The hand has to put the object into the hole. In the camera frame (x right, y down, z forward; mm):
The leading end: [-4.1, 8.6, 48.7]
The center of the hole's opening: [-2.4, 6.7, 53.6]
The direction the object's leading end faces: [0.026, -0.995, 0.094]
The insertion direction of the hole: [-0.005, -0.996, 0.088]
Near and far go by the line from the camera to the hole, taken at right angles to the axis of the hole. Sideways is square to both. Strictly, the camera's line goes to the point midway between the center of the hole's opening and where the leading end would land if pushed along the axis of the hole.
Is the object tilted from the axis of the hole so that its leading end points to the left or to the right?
Right

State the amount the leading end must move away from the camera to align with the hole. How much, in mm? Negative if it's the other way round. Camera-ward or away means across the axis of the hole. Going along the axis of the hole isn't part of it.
+4.6

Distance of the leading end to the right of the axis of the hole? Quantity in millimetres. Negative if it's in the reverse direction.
-2.1
